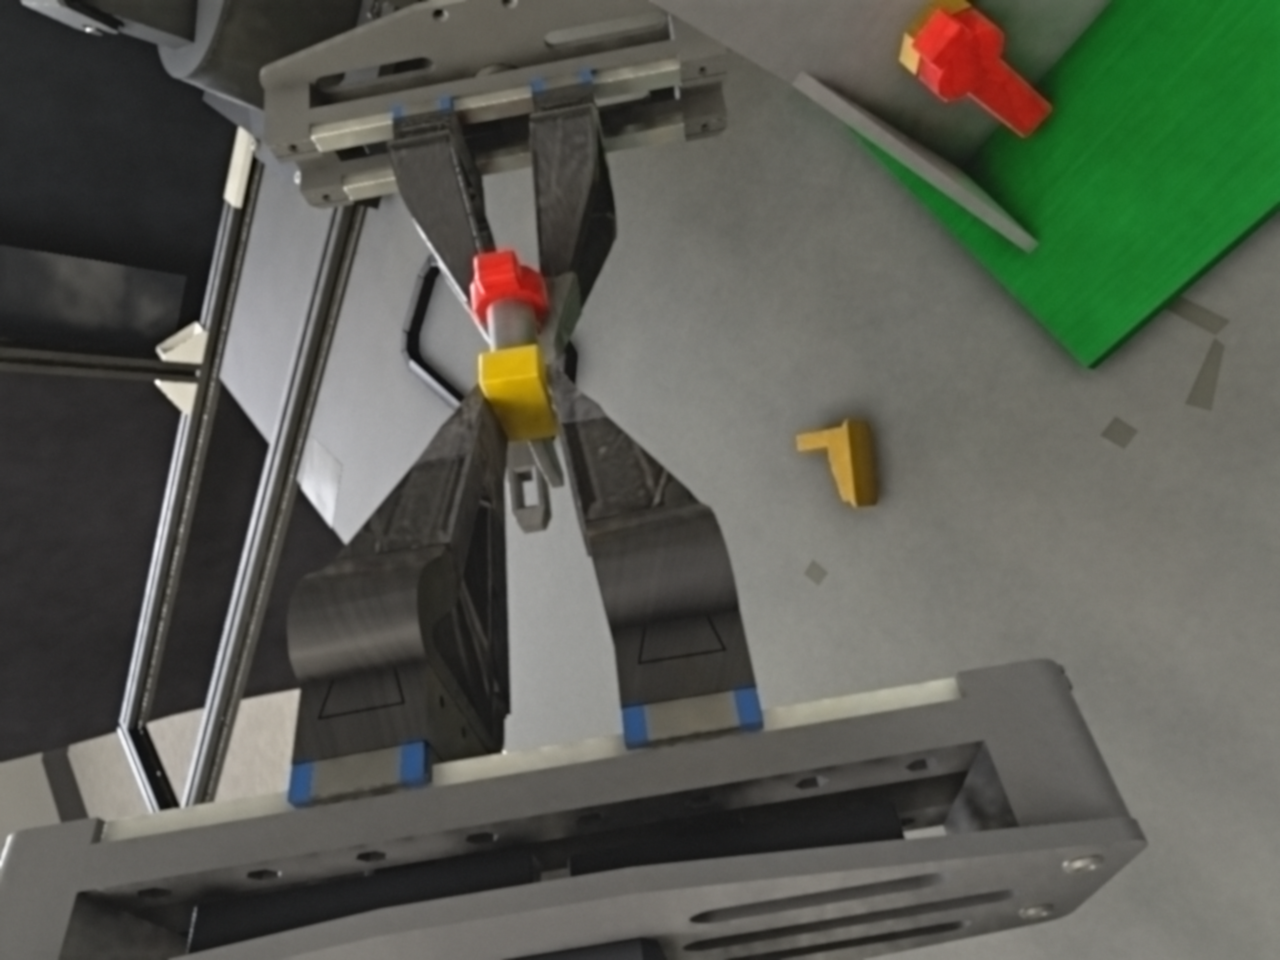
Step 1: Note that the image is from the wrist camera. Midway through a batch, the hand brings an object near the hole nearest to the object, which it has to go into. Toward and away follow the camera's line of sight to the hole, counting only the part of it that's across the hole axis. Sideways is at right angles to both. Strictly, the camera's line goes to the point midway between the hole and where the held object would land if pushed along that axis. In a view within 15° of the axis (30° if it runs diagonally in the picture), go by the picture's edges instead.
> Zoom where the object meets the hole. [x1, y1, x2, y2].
[490, 380, 660, 550]
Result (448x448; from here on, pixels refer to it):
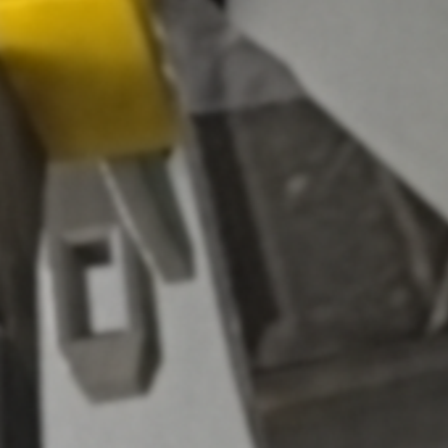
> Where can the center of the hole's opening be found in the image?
(93, 282)
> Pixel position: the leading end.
(178, 267)
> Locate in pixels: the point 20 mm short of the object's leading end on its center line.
(131, 153)
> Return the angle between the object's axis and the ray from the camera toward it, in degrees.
32.0
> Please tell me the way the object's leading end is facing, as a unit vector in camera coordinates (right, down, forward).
[0.12, 0.49, 0.86]
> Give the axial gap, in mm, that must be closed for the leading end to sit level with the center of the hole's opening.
3.2 mm
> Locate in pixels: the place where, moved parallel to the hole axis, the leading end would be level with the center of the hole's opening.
(185, 279)
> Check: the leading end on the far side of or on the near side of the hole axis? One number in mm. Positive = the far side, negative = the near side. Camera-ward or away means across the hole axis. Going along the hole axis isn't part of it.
-4.6
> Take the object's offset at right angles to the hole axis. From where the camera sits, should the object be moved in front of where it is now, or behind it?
behind
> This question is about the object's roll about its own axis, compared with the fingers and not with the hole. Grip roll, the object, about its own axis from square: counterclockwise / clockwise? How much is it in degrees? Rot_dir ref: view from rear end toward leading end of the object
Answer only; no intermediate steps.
2.8 degrees clockwise
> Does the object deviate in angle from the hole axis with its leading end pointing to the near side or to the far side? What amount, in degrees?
7.7 degrees to the near side
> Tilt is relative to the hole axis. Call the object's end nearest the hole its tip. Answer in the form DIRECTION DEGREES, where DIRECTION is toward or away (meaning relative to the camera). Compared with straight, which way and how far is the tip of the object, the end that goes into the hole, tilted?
toward 7.7
